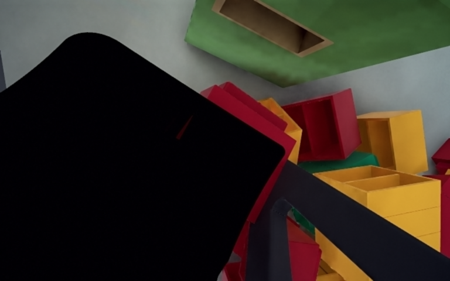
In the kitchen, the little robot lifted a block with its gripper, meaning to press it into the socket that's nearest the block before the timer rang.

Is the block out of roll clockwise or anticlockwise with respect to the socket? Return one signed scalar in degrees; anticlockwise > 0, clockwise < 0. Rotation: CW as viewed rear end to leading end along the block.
-5

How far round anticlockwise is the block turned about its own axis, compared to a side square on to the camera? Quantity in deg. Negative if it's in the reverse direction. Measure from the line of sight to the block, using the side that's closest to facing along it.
-21

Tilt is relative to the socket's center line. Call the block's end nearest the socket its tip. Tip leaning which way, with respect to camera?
Away from the camera.

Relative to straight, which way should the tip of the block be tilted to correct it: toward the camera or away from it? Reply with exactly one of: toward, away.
toward

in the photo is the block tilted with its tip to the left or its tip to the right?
right

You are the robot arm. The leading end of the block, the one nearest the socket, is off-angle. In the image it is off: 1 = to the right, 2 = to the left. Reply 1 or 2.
1
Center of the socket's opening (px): (269, 25)
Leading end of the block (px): (254, 104)
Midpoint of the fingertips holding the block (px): (230, 147)
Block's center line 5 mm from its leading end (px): (247, 117)
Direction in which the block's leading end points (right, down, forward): [0.48, -0.87, 0.13]
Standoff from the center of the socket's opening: 26 mm
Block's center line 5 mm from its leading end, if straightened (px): (248, 118)
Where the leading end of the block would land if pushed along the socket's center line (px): (282, 30)
